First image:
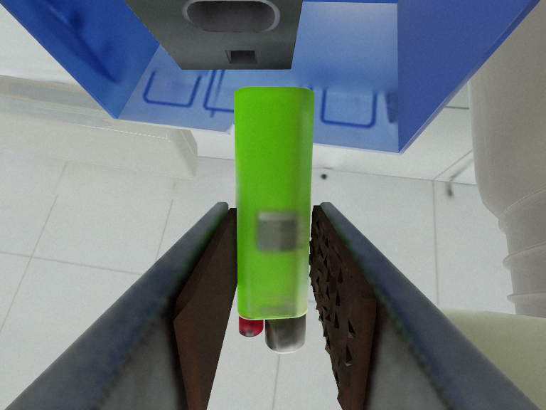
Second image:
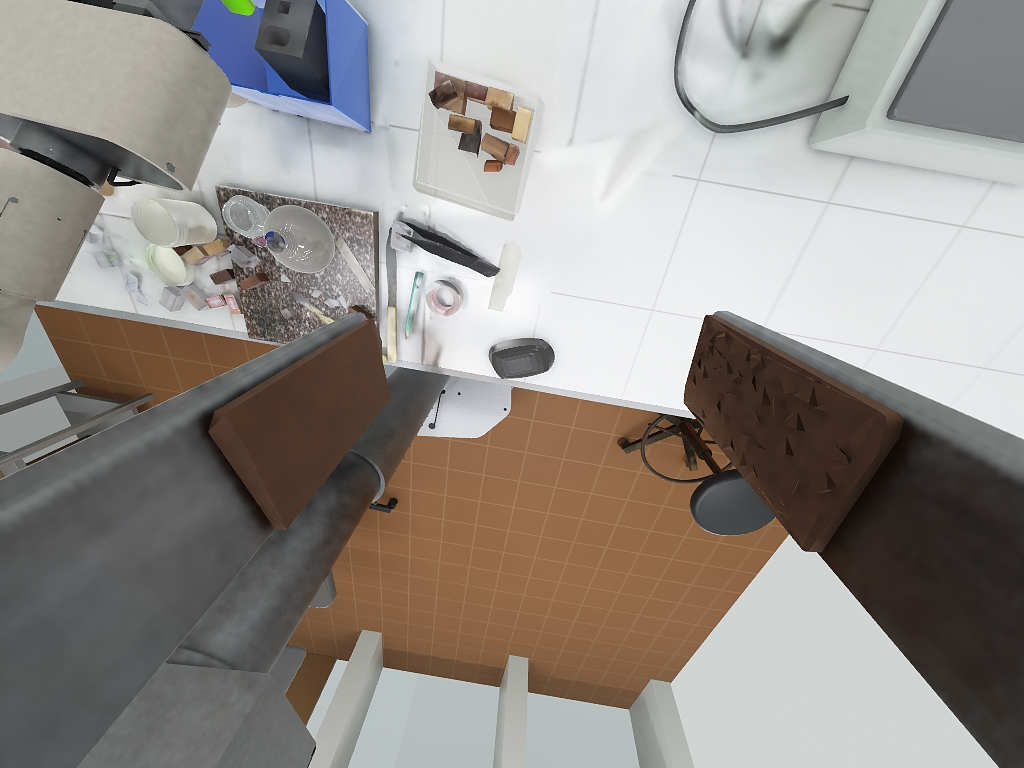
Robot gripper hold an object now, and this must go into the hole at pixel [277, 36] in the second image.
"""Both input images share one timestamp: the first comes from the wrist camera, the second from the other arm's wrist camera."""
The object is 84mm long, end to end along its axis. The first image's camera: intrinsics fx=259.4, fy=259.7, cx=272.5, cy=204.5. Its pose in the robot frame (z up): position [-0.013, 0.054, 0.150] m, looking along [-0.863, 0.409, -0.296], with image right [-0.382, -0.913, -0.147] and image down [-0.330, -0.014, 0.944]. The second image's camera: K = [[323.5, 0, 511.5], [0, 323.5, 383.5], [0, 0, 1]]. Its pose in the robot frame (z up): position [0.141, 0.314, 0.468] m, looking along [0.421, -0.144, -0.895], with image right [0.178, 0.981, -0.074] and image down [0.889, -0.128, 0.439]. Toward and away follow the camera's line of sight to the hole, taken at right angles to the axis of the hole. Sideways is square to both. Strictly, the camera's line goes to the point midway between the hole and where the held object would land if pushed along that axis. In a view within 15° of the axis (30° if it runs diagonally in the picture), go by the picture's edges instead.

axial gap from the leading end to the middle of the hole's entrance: 21.5 mm
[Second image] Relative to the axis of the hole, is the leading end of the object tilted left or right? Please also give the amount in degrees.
0 degrees
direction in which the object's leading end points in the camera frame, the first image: [0.00, -0.99, -0.11]
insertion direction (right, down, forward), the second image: [0.12, -0.02, 0.99]
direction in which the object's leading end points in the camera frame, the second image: [0.11, -0.02, 0.99]
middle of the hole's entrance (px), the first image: [232, 17]
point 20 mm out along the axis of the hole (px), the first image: [233, 85]
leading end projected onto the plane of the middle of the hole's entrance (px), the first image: [273, 16]
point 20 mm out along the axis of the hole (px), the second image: [258, 12]
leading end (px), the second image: [243, 8]
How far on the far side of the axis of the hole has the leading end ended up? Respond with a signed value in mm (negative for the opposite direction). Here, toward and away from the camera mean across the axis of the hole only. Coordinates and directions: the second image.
10.4
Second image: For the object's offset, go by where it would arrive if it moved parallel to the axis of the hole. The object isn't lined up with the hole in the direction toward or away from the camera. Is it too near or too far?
Too far
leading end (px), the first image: [274, 89]
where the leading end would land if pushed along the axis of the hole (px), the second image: [265, 34]
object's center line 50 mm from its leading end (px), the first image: [273, 246]
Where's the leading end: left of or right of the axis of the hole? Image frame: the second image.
left
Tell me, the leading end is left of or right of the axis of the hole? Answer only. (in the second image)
left
